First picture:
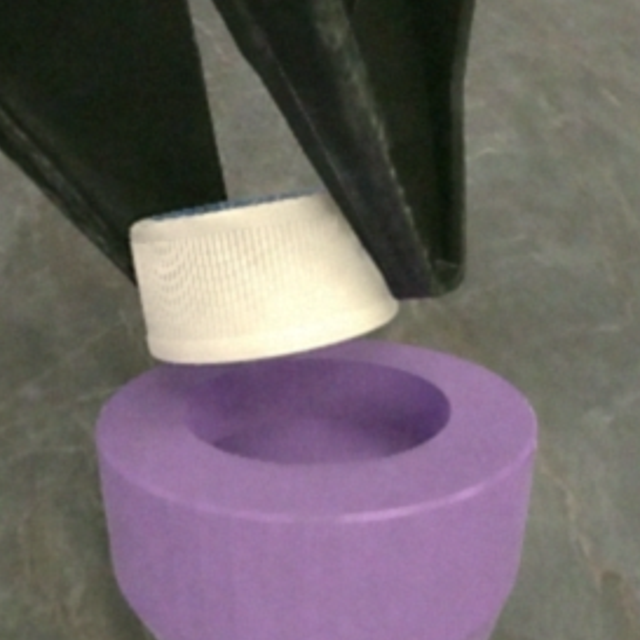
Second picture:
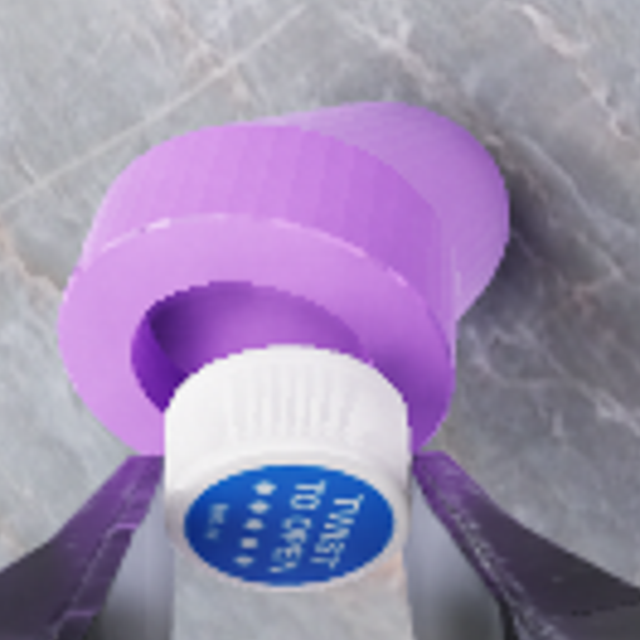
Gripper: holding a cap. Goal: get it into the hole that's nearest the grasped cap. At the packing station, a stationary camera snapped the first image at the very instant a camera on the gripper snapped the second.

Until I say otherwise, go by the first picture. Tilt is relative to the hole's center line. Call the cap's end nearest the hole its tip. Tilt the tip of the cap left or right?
Left
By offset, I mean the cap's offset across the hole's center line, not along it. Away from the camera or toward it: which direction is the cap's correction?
Toward the camera.
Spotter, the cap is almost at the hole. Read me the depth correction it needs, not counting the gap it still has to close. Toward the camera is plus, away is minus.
+3.2 mm
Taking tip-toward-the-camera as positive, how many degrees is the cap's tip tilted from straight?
5 degrees
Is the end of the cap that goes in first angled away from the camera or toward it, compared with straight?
toward
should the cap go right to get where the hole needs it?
yes
